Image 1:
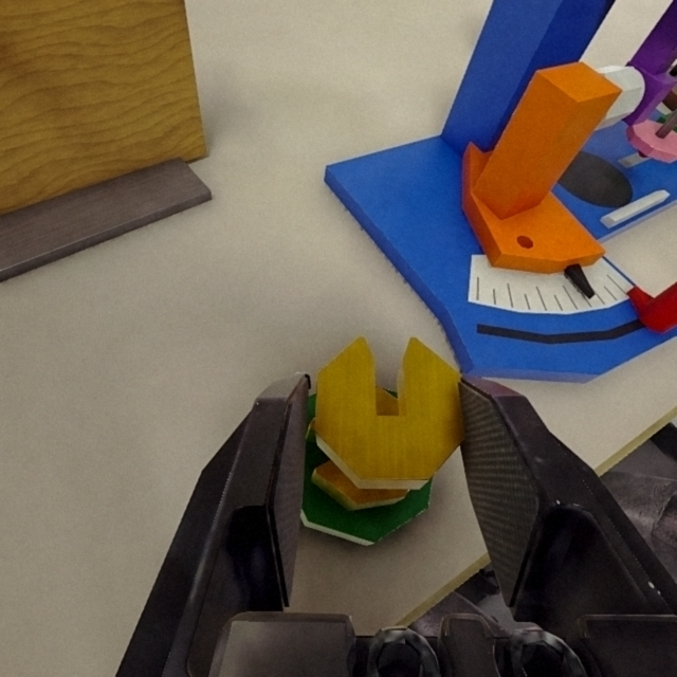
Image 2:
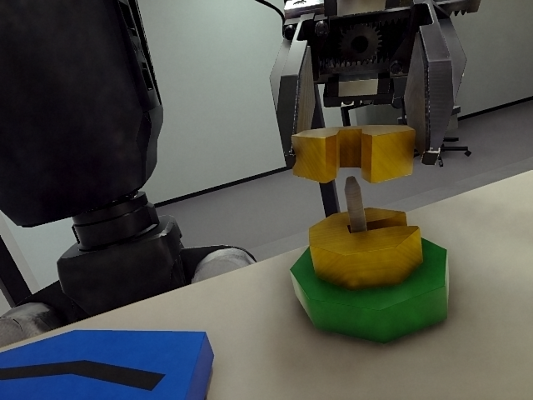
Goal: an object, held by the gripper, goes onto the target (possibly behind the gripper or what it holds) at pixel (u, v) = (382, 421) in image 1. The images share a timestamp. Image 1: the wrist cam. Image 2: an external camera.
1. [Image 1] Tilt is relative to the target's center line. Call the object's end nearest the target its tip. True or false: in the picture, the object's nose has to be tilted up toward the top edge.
False
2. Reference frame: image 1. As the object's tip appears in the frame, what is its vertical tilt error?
Tip tilted up
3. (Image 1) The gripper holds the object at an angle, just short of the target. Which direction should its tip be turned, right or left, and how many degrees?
Left, 9.1 degrees
